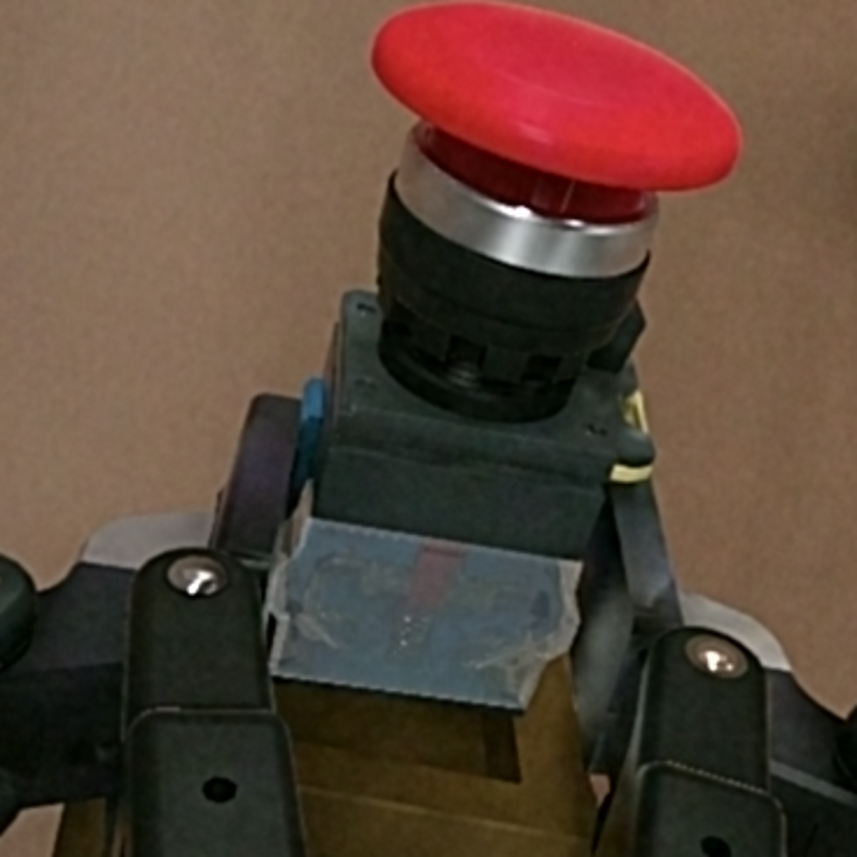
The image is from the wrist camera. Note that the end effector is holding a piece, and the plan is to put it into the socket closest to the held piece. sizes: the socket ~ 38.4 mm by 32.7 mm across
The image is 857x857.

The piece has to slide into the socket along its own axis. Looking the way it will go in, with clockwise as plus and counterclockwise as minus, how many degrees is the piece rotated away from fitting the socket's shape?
-3°
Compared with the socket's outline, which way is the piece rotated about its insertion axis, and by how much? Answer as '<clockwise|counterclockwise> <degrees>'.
counterclockwise 3
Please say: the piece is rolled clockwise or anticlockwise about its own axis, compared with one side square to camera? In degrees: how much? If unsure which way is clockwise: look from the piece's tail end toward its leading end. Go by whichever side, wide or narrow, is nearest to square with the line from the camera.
12 degrees anticlockwise
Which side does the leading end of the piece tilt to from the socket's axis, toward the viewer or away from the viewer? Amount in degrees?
10 degrees away
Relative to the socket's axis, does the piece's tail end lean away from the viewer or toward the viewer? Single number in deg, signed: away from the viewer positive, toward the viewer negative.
-10
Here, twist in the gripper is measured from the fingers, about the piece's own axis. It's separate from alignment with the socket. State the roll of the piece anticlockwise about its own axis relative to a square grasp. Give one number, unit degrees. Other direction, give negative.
4
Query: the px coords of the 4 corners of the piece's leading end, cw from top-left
(278, 542), (501, 578), (520, 725), (263, 690)
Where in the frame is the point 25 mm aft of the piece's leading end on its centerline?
(440, 478)
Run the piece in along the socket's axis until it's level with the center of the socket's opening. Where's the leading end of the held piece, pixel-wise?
(373, 691)
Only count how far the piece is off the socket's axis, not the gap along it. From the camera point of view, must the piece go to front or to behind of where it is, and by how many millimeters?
To behind, 2.6 mm
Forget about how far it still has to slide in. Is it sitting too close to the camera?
Yes
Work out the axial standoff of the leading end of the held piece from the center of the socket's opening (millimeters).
9.9
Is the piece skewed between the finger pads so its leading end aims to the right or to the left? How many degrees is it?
3 degrees left
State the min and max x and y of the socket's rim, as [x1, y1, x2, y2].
[222, 589, 523, 785]
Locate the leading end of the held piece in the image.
(393, 629)
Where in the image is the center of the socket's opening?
(377, 681)
